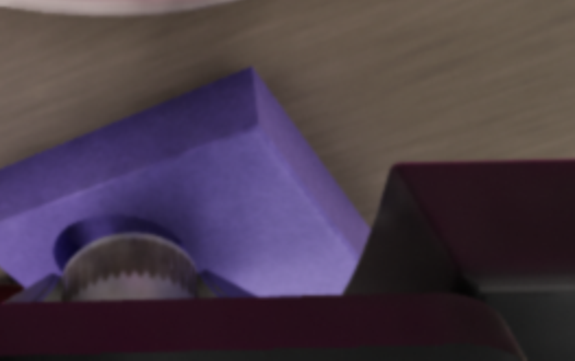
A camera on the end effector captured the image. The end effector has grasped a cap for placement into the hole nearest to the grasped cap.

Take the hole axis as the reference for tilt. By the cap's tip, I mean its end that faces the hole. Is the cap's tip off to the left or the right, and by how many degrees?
The left, 5.4°
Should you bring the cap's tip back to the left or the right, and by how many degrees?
The right, 5.4°
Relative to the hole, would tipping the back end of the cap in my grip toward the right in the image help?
No
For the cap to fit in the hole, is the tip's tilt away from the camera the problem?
Yes
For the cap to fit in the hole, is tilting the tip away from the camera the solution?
No
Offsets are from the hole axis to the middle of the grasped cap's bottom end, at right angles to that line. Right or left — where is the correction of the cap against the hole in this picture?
Left
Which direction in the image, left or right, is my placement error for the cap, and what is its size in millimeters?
Right, 2.5 mm
